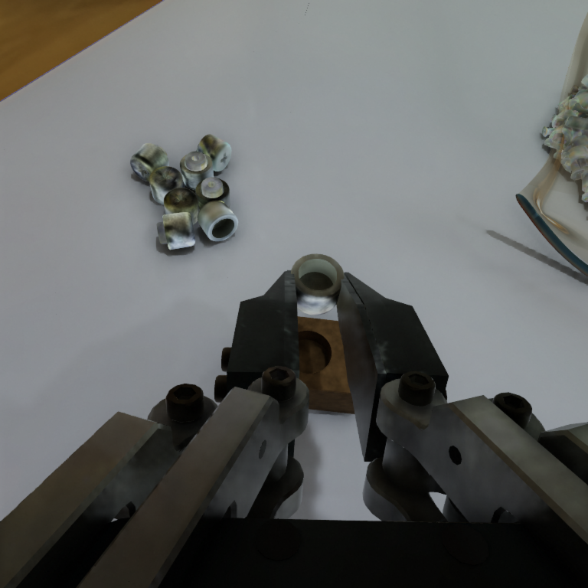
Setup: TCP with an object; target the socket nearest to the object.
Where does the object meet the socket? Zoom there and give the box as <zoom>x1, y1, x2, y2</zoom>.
<zoom>220, 260, 370, 410</zoom>
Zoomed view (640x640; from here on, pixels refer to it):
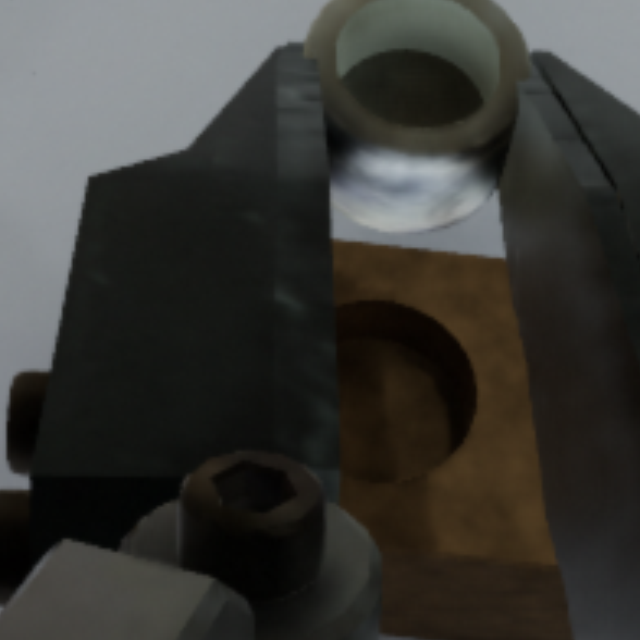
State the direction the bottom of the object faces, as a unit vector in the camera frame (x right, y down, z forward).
[-0.06, 0.54, 0.84]
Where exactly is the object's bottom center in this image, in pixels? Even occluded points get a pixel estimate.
(401, 155)
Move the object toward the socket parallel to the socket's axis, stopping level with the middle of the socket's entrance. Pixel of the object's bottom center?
(367, 327)
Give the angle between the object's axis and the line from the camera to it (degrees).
33
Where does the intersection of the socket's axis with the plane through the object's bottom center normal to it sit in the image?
(414, 223)
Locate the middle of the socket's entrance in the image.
(377, 388)
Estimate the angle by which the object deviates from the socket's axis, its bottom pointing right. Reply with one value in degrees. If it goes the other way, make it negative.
1
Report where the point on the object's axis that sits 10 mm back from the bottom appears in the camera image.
(415, 73)
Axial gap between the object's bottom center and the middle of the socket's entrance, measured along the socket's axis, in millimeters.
26.7 mm
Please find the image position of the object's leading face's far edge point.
(419, 73)
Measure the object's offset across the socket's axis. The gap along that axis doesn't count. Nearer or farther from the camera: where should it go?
nearer
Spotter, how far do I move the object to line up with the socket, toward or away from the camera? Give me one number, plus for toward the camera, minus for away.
+5.1 mm
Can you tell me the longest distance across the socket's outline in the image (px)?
201
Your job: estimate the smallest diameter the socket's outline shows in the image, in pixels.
180
